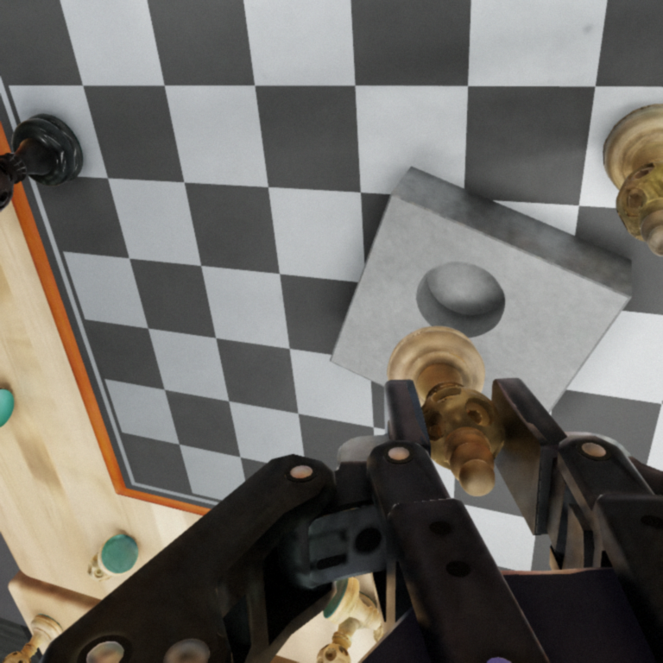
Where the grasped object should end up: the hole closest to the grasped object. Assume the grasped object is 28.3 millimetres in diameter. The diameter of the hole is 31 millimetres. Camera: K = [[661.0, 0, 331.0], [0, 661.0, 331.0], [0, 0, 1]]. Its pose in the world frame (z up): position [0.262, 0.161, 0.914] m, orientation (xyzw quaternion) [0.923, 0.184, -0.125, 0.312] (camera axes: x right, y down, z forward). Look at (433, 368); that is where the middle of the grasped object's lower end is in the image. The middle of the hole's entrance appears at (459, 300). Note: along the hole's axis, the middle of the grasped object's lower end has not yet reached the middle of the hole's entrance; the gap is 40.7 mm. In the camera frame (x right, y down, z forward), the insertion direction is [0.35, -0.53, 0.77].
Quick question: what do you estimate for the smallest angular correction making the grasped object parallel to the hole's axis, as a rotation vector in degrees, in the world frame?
[21, -13, 0]
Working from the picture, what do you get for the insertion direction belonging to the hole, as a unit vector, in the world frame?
[0.00, 0.00, -1.00]
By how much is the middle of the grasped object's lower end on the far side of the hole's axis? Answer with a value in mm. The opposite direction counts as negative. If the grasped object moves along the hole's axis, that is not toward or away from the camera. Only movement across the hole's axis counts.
0.5
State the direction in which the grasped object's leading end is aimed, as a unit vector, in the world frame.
[-0.23, -0.35, -0.91]
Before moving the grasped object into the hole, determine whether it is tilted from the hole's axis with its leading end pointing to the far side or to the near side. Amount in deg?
Far side, 20°
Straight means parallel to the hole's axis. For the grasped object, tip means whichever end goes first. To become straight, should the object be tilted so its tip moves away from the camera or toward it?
It should be tilted so its tip moves toward the camera.
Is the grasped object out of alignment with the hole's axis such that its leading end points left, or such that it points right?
Left
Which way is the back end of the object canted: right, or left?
It's canted right.
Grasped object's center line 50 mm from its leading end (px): (460, 447)
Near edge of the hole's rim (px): (474, 263)
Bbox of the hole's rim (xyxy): [416, 261, 504, 337]
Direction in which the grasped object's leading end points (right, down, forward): [0.02, -0.32, 0.95]
